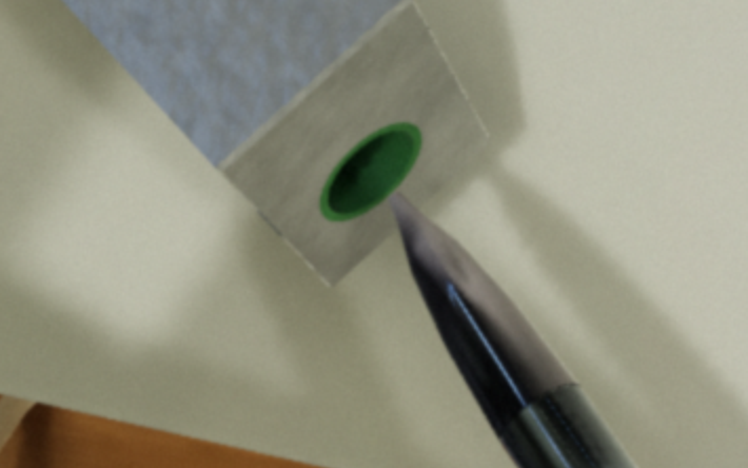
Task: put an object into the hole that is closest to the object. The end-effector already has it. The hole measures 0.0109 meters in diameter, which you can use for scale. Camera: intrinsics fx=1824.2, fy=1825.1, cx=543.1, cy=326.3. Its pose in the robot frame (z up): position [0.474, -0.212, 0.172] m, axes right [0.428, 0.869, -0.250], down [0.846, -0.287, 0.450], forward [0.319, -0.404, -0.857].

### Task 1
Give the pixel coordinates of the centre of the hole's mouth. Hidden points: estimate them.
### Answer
(371, 172)

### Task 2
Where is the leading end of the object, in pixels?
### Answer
(394, 196)

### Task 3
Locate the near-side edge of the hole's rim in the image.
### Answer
(353, 154)

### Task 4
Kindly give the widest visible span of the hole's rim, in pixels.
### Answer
109 px

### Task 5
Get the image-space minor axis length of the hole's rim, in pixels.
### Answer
50 px

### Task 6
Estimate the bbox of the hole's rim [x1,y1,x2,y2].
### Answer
[327, 130, 413, 213]

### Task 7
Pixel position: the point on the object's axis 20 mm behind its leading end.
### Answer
(504, 358)

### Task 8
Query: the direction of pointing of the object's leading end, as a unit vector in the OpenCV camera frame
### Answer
[-0.54, -0.77, 0.34]

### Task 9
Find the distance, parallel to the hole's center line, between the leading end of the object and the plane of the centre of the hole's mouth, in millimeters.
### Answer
5.4 mm

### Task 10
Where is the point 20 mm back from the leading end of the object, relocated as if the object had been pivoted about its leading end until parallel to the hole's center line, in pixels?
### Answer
(529, 338)

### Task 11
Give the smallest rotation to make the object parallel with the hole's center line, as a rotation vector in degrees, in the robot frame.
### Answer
[-5, 3, 6]

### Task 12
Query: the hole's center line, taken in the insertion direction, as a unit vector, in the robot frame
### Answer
[-0.75, -0.51, -0.43]

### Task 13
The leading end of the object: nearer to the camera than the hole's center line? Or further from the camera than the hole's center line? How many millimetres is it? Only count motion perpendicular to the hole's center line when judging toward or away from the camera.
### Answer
Nearer, 3.8 mm

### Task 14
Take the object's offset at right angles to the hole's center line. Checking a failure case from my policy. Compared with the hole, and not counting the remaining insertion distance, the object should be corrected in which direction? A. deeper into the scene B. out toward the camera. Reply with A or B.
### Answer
A

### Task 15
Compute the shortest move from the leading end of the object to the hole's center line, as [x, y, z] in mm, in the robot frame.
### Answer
[2.3, -1.0, -2.8]

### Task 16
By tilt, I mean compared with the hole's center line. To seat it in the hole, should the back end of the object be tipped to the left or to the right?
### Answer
right

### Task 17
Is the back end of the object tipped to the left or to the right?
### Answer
left
